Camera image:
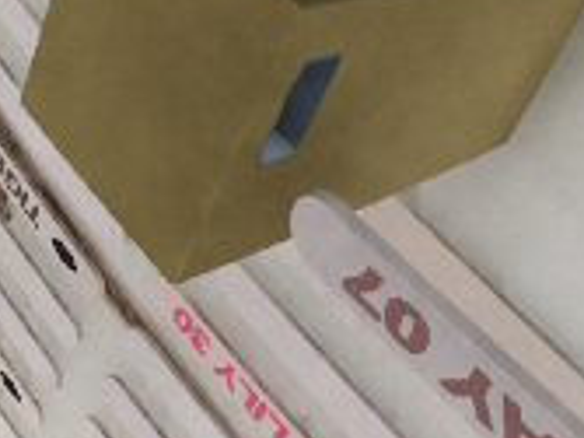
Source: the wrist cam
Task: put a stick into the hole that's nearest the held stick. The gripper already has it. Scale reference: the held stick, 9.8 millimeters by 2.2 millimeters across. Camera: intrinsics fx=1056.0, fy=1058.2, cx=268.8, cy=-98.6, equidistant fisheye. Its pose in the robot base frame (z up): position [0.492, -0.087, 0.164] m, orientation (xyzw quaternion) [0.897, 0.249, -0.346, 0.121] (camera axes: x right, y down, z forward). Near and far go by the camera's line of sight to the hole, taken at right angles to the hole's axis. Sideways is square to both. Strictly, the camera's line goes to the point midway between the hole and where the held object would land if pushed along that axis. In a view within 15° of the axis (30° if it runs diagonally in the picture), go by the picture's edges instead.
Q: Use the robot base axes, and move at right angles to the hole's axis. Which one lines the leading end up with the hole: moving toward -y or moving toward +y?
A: +y

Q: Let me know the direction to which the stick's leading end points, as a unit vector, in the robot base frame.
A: [-1.00, -0.06, -0.06]

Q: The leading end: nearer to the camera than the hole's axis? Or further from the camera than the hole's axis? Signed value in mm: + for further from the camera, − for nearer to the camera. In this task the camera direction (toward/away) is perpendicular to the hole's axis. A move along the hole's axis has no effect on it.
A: +1.4

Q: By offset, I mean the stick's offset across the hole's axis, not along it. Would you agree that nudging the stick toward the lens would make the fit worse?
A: No

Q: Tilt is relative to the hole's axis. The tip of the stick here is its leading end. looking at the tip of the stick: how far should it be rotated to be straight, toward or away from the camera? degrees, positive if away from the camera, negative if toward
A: -4°

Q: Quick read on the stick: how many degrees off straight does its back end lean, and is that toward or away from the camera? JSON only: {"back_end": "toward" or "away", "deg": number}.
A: {"back_end": "toward", "deg": 4}

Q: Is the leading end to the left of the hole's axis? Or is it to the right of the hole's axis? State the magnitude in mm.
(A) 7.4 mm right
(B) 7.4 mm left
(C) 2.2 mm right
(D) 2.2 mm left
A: B

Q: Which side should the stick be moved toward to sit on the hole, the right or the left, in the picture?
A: right

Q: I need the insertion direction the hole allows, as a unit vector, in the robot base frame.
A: [-1.00, -0.01, 0.00]

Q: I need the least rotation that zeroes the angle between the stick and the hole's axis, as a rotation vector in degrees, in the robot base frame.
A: [0, 3, -3]

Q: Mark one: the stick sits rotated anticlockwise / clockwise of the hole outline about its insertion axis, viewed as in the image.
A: anticlockwise
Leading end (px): (297, 207)
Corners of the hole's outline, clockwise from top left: (302, 64), (342, 54), (294, 152), (255, 165)
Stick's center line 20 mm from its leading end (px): (429, 334)
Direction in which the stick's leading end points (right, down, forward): [-0.62, -0.48, 0.62]
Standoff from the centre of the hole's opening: 7.2 mm
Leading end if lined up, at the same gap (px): (343, 153)
